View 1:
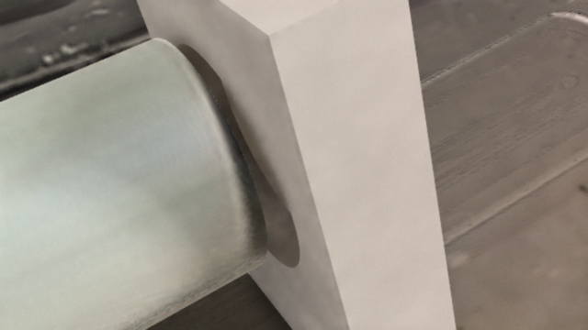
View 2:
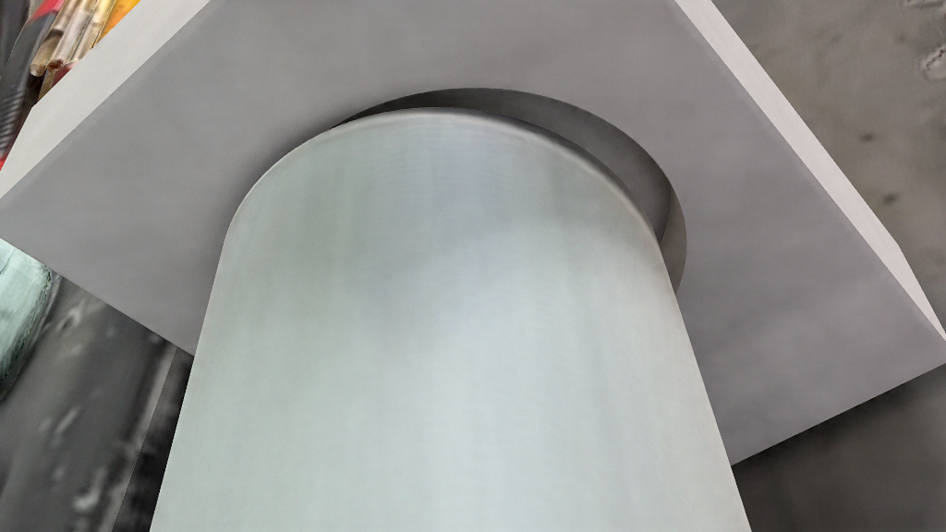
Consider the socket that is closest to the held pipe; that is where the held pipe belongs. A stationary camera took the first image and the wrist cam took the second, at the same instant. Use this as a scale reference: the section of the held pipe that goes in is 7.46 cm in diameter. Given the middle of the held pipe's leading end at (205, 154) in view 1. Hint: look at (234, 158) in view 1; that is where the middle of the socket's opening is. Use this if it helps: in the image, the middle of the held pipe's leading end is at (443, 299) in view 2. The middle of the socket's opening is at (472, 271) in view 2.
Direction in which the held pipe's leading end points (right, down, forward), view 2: [-0.04, -0.61, 0.79]

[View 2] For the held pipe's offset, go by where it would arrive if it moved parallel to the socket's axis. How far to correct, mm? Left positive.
-5 mm

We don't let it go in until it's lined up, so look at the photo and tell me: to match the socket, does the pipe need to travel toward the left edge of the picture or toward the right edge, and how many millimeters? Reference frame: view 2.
Toward the right edge, 5 mm
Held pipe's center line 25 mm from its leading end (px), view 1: (130, 190)
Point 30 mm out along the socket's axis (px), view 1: (144, 205)
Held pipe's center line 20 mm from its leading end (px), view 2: (445, 381)
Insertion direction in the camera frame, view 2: [-0.04, -0.68, 0.73]
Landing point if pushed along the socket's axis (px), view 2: (442, 271)

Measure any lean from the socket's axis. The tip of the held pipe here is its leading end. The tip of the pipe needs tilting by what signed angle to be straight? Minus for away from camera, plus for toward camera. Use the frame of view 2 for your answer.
+5°

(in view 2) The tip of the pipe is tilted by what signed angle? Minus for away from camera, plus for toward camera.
-5°

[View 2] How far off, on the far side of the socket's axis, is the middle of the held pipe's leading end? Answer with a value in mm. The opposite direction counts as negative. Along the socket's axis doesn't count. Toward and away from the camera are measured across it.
0
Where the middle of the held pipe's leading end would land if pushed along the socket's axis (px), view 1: (225, 143)
